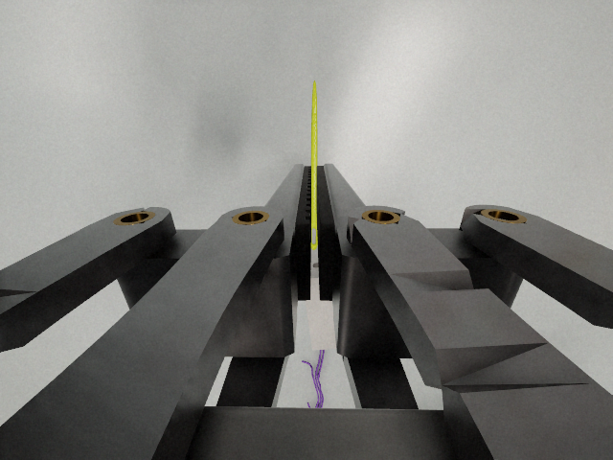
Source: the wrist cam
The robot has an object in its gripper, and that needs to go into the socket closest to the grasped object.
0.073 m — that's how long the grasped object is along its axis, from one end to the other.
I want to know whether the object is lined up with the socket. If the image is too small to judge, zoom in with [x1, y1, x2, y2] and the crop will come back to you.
[250, 190, 350, 290]
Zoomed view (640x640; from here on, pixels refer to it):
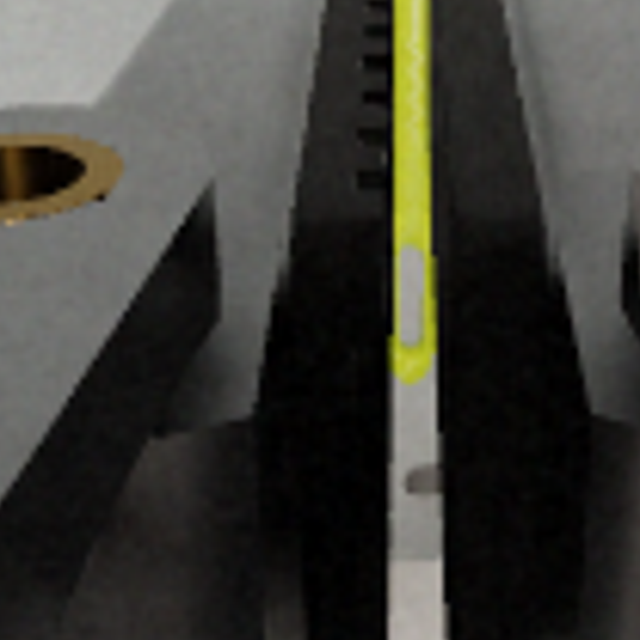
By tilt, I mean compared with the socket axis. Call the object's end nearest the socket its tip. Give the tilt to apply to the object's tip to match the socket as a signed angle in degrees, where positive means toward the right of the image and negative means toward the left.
+6°
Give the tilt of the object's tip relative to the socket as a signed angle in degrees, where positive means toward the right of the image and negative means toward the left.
-6°
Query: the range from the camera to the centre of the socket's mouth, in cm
12.5 cm
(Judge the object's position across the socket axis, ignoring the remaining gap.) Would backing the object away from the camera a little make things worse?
Yes
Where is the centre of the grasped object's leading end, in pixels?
[409, 381]
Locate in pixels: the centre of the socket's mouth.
[441, 479]
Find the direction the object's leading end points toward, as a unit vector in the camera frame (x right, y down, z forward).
[0.01, 0.91, 0.42]
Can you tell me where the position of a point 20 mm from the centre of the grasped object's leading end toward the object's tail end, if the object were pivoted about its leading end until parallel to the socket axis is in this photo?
[382, 143]
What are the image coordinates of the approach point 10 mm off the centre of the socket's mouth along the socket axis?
[429, 366]
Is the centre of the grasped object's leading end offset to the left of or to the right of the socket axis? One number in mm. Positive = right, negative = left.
-2
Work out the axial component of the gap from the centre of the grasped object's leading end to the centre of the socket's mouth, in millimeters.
7
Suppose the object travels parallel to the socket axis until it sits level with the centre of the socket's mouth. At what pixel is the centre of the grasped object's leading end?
[418, 454]
